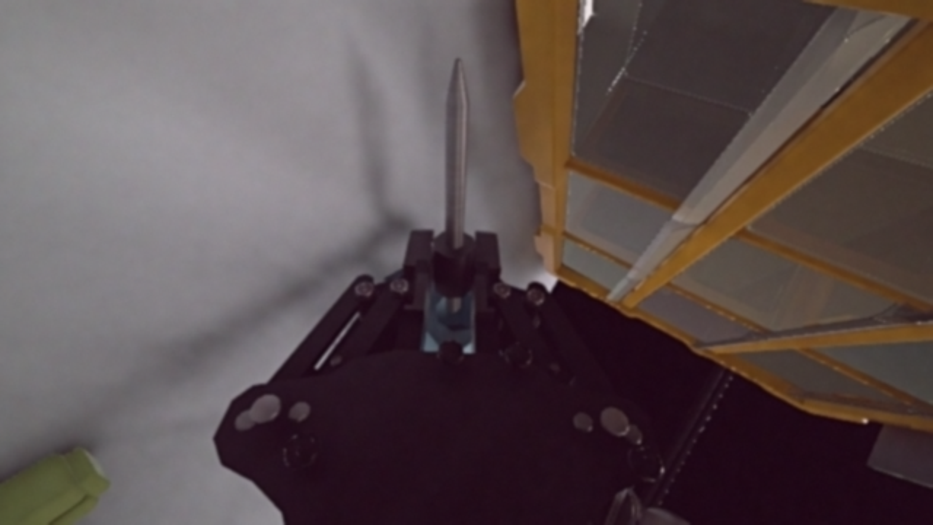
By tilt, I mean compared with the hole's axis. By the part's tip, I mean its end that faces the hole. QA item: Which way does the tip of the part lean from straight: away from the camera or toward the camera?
The tip leans 7° toward the camera.

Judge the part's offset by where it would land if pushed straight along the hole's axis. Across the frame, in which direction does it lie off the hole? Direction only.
left

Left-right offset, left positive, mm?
2.3 mm
